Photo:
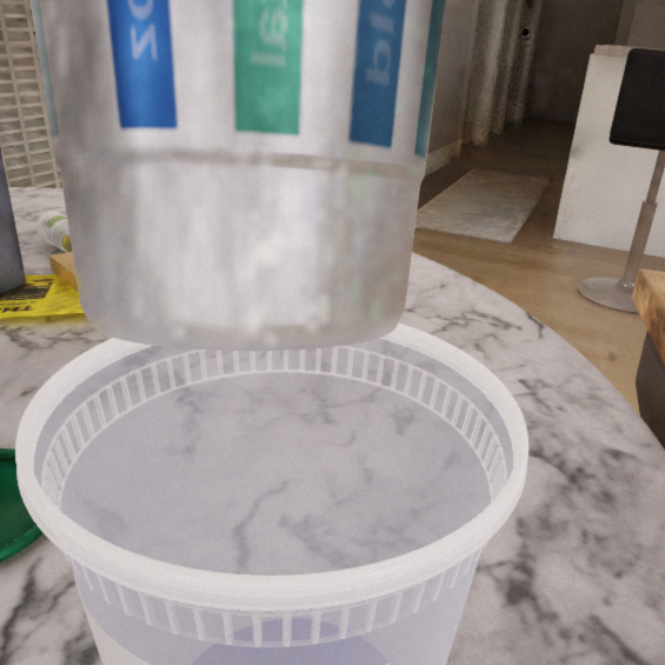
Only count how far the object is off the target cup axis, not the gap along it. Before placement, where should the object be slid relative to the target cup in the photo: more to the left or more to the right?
It should be slid more to the right.

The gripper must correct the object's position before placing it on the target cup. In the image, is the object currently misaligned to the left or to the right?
To the left

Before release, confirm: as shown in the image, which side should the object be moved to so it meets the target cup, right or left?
Right

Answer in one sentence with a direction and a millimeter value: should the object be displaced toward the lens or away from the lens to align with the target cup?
It should be displaced 1.1 mm away from the lens.

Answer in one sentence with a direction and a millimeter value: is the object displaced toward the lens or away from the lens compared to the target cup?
It is displaced 1.1 mm toward the lens.

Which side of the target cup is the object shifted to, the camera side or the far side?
The camera side, 1.1 mm.

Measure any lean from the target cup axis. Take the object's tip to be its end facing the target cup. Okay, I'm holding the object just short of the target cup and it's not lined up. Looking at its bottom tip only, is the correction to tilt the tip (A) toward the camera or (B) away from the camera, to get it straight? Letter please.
B
